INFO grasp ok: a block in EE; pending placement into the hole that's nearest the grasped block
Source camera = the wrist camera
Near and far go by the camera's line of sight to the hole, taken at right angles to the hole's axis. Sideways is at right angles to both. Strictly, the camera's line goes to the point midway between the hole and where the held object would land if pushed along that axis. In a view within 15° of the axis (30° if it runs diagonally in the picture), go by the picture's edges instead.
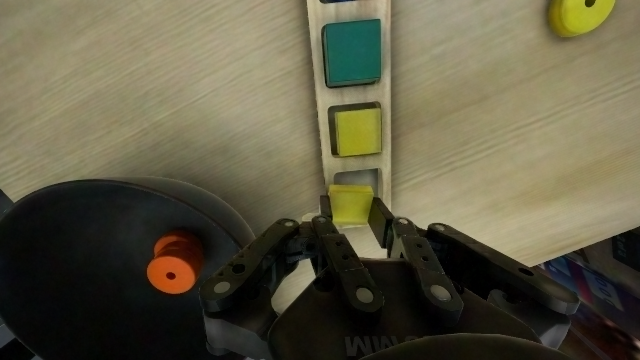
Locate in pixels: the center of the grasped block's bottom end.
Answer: (347, 201)

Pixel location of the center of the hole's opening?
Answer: (358, 193)

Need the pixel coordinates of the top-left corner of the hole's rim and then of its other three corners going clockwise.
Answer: (332, 172), (382, 167), (383, 212), (336, 217)

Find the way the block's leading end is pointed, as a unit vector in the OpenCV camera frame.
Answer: [-0.02, -0.53, 0.85]

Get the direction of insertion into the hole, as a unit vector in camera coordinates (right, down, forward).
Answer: [-0.04, -0.29, 0.96]

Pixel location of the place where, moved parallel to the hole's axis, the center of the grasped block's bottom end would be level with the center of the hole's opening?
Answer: (346, 199)

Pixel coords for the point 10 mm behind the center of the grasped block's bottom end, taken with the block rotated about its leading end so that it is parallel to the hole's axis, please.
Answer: (349, 206)

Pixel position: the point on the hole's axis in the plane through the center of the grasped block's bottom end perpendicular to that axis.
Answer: (360, 195)

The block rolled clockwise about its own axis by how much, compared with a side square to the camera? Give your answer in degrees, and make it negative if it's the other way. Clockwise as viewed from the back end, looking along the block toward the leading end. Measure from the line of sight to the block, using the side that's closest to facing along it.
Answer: 17

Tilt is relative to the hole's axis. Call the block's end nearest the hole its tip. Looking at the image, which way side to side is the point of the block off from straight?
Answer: Right

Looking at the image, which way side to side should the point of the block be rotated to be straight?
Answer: Left

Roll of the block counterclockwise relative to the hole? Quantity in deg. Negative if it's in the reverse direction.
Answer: -9

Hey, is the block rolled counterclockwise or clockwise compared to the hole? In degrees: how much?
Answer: Clockwise, 9°

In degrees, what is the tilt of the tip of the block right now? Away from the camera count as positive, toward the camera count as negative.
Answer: -13°

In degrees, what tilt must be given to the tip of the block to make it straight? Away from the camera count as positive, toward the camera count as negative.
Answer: +13°

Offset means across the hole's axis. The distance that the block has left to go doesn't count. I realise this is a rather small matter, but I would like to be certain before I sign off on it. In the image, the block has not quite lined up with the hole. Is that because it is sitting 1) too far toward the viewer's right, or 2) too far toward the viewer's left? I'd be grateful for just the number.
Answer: 2

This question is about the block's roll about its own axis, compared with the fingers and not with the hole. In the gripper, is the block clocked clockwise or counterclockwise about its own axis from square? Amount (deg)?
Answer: 0°
